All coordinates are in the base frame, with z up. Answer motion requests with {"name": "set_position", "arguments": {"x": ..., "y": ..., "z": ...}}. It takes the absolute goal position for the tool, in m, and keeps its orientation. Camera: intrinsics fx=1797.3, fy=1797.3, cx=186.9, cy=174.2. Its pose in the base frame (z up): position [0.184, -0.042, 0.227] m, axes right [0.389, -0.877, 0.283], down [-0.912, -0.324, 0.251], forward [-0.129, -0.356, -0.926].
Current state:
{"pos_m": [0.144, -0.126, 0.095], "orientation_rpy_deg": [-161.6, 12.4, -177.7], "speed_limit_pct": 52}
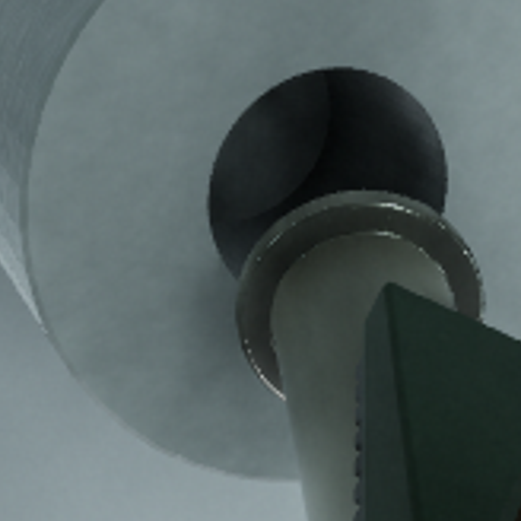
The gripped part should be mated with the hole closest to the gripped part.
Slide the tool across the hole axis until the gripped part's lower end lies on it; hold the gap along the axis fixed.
{"name": "set_position", "arguments": {"x": 0.153, "y": -0.123, "z": 0.095}}

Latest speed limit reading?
52%
